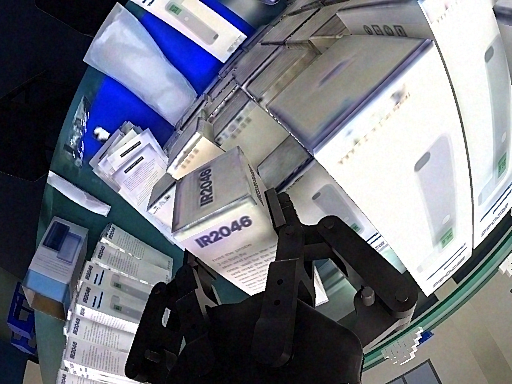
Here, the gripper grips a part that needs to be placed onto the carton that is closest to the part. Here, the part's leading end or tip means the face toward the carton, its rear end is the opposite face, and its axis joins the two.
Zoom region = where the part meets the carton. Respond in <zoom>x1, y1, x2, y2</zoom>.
<zoom>100, 100, 340, 340</zoom>
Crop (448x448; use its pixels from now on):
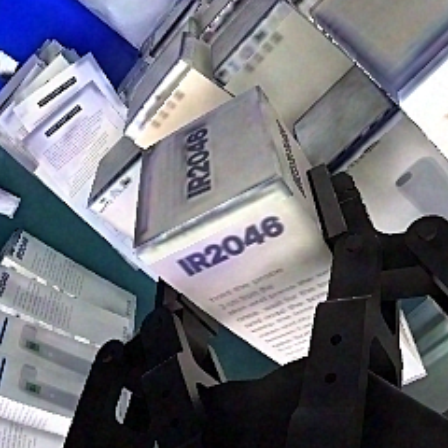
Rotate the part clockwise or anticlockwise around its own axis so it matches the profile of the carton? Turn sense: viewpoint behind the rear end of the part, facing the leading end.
Anticlockwise
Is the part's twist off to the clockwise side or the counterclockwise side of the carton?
clockwise
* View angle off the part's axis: 51°
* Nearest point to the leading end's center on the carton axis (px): (303, 246)
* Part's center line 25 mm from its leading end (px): (316, 295)
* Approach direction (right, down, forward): [-0.18, -0.55, 0.82]
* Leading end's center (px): (304, 250)
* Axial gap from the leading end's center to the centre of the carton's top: 45 mm
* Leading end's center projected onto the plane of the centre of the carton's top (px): (286, 192)
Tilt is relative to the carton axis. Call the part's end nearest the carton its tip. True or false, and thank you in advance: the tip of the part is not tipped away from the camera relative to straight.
True
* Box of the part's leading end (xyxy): [141, 82, 400, 336]
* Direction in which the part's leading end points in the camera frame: [-0.18, -0.64, 0.75]
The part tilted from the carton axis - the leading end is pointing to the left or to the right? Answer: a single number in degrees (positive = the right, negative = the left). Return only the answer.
1
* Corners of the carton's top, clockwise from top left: (179, 58), (411, 227), (356, 274), (120, 135)
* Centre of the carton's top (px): (285, 188)
